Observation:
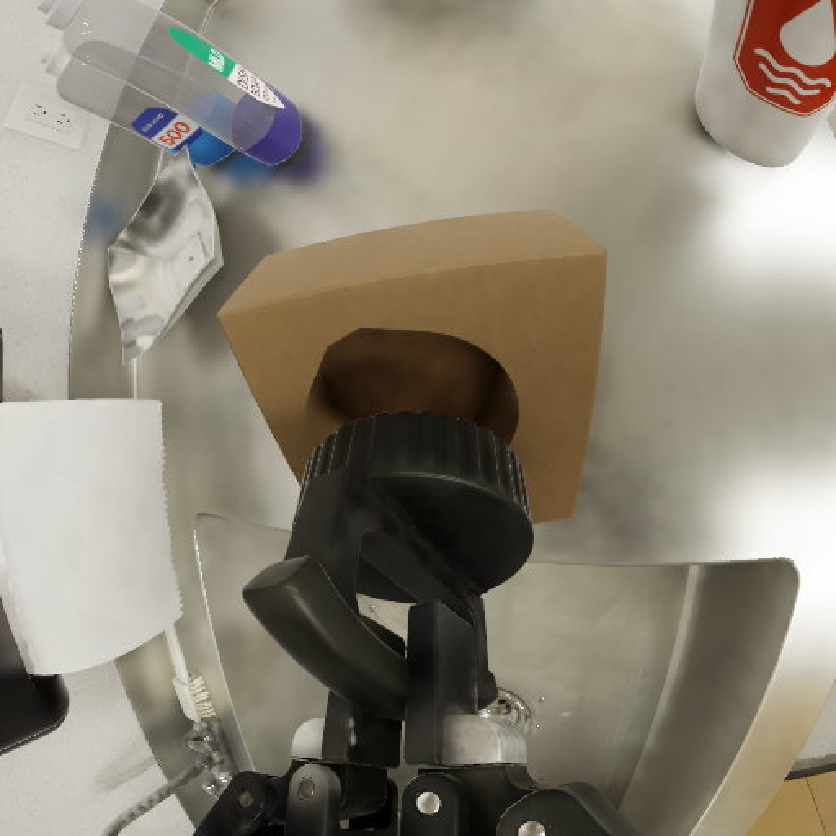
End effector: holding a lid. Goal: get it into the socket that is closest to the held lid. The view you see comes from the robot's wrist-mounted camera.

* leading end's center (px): [414, 495]
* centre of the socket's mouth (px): [413, 426]
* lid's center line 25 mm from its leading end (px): [410, 565]
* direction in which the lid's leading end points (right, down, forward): [0.04, -0.64, 0.77]
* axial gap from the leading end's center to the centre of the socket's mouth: 21.9 mm
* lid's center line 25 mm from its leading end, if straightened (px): [417, 565]
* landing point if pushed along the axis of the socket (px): [412, 446]
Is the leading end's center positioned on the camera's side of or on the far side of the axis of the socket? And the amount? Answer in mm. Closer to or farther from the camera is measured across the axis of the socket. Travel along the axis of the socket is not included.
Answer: 9.4 mm to the far side
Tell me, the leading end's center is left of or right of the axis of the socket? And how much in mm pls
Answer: 0.5 mm left
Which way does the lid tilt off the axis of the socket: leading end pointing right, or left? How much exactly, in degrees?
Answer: 4° right
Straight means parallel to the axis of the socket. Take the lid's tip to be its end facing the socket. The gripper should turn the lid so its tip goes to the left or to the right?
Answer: So the tip goes to the left.
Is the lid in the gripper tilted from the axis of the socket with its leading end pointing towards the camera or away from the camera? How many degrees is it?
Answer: 0°
